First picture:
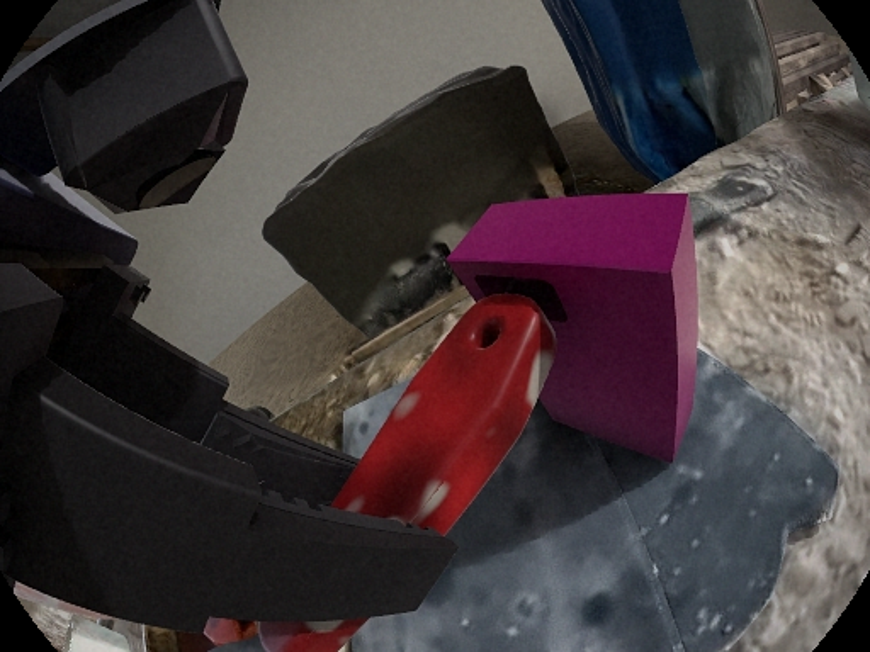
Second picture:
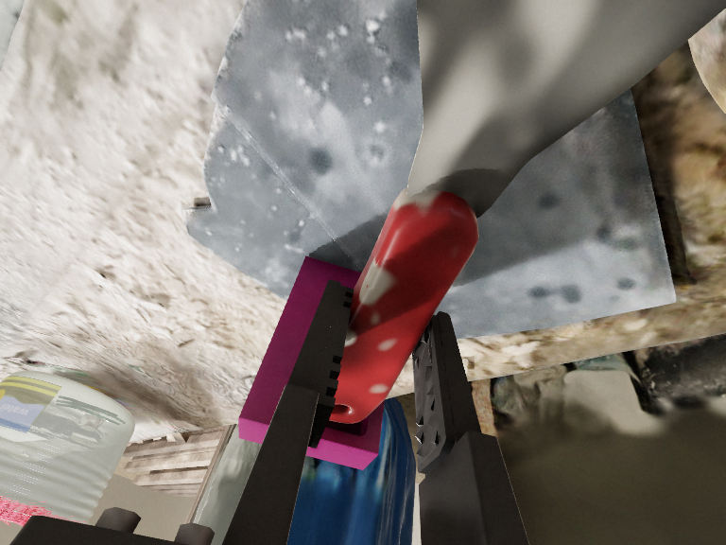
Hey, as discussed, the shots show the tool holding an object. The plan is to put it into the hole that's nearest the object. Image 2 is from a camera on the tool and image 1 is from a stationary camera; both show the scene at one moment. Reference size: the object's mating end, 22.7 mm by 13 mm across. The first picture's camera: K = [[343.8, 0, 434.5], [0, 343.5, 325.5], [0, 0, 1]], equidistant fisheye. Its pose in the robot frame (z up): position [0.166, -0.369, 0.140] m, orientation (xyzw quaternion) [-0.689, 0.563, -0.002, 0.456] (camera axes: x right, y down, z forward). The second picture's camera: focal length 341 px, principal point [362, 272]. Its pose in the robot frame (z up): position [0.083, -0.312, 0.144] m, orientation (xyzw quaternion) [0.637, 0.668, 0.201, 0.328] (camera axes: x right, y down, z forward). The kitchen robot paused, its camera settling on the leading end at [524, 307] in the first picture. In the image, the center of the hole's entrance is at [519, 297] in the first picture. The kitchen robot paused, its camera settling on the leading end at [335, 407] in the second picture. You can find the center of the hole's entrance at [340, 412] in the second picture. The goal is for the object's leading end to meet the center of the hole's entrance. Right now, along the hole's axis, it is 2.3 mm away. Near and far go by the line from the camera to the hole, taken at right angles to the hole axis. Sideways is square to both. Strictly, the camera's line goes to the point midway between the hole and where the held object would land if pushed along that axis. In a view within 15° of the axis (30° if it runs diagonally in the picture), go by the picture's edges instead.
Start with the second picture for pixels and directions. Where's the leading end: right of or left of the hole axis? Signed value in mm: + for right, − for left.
-3
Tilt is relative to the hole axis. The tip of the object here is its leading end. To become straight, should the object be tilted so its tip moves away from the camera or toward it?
It should be tilted so its tip moves away from the camera.
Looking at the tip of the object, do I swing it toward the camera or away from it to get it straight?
Away
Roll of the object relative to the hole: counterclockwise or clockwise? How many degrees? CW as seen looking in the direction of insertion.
3.0° counterclockwise
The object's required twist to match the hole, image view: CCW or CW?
CW
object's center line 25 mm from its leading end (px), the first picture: [466, 399]
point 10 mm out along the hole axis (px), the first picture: [498, 329]
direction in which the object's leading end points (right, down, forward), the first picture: [0.56, -0.78, 0.27]
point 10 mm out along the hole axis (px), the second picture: [345, 403]
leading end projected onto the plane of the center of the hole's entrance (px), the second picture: [334, 409]
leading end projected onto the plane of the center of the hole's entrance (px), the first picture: [528, 300]
